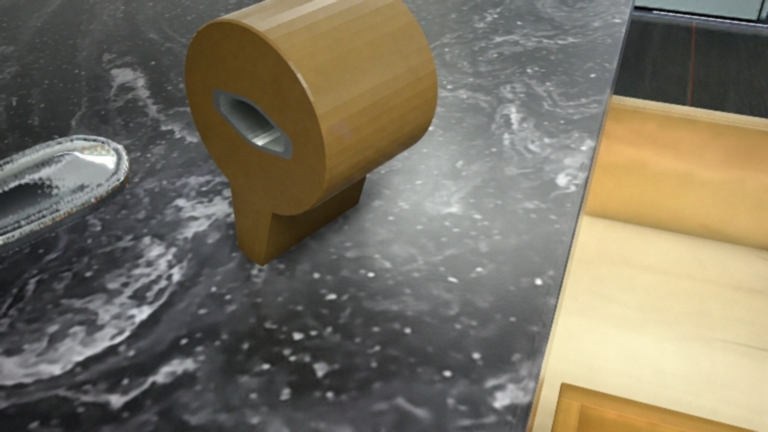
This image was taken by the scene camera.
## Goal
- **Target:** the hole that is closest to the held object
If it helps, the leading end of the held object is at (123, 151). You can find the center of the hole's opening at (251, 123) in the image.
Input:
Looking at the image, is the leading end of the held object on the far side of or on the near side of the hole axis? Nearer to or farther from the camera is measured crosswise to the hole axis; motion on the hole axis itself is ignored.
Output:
far side
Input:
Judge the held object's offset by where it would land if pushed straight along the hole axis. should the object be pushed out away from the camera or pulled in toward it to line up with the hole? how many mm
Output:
pulled in toward the camera, 1.0 mm
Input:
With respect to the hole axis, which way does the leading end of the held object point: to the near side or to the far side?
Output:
near side
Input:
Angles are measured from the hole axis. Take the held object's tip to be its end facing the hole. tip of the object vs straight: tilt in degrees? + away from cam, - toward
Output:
-2°
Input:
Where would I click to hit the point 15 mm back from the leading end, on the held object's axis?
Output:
(53, 182)
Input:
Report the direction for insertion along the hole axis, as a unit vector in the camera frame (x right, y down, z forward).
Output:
[0.64, -0.45, 0.62]
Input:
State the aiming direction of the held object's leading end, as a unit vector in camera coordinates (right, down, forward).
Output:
[0.67, -0.44, 0.60]
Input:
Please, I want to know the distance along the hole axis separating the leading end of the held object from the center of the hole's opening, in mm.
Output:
29.2 mm
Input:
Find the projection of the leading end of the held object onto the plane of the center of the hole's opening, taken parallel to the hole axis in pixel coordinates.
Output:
(236, 99)
